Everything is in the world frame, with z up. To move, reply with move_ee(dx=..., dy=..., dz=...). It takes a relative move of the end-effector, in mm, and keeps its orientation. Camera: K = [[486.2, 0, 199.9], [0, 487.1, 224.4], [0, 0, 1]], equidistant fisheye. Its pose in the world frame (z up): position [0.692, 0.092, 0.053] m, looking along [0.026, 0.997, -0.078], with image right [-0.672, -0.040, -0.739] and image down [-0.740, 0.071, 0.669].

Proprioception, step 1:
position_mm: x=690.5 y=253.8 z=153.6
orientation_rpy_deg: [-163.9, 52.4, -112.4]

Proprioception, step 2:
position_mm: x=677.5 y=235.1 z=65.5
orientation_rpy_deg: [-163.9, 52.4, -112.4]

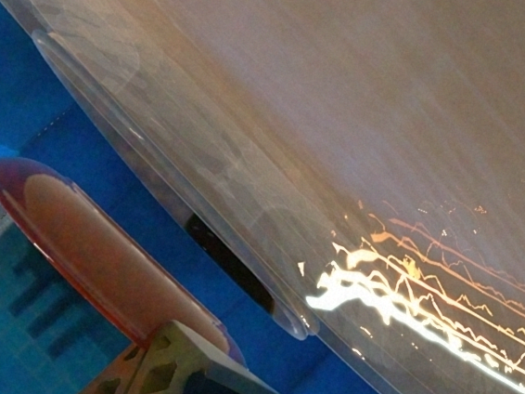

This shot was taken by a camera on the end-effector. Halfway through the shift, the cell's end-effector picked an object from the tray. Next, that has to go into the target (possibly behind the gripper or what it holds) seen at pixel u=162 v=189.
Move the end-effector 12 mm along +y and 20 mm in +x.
move_ee(dx=20.0, dy=12.0, dz=0.0)
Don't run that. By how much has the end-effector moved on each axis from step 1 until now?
x=-13.0 y=-18.7 z=-88.1
